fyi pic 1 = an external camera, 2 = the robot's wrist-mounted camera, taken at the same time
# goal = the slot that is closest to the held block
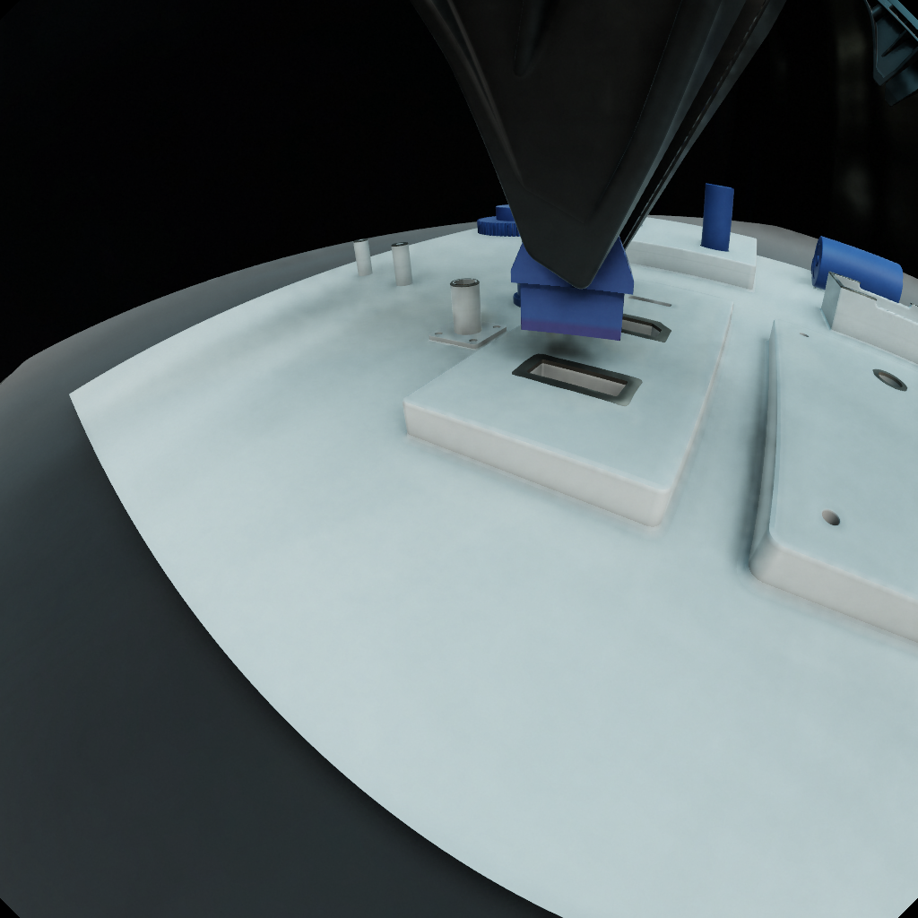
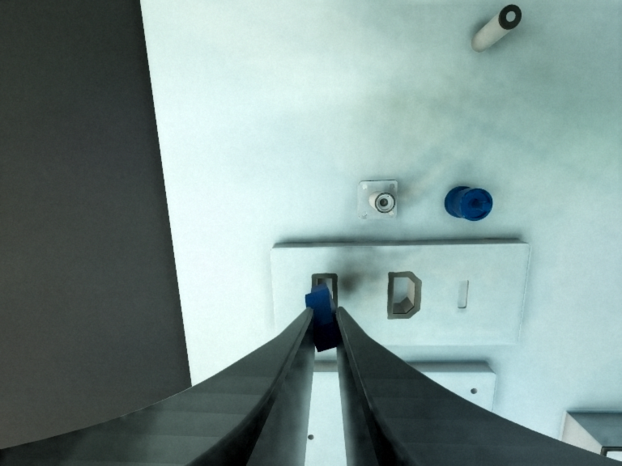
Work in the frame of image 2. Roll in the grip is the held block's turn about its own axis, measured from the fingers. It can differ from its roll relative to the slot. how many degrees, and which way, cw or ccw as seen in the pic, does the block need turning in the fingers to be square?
19° cw
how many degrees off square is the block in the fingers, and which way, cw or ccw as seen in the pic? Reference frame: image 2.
19° ccw
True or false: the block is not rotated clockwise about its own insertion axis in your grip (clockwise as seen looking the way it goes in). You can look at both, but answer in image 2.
True
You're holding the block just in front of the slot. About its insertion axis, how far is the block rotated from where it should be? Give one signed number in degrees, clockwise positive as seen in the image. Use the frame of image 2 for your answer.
-19°
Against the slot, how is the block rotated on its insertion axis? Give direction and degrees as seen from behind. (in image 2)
Anticlockwise 19°
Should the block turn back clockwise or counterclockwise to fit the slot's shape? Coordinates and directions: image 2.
clockwise
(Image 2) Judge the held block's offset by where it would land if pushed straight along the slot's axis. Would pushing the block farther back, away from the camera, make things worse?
No
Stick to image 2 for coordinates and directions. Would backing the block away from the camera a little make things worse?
No
